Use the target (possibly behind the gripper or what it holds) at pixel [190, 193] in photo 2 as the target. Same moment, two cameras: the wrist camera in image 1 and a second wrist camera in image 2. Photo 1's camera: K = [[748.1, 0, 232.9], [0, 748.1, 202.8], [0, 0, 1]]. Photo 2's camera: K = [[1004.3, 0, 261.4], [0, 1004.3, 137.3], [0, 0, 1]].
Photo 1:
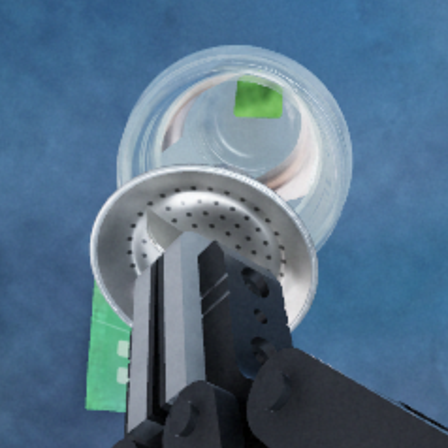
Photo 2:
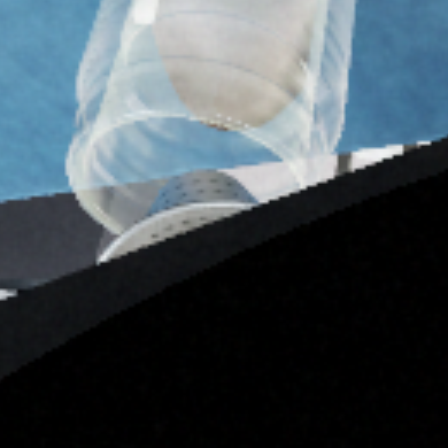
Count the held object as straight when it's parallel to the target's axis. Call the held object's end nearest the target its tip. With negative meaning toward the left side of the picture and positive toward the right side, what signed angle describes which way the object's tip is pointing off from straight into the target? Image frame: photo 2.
-11°
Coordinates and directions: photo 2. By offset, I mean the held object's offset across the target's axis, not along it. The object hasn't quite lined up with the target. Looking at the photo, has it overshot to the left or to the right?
It has overshot to the right.
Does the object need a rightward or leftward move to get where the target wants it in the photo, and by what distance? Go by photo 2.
Leftward, 3.0 mm
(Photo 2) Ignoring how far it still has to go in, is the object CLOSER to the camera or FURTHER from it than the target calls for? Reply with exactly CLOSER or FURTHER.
CLOSER
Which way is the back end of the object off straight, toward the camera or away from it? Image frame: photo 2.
Toward the camera, by 17°.
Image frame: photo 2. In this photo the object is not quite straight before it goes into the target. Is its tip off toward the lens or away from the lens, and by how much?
Away from the lens, 17°
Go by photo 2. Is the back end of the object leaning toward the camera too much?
Yes
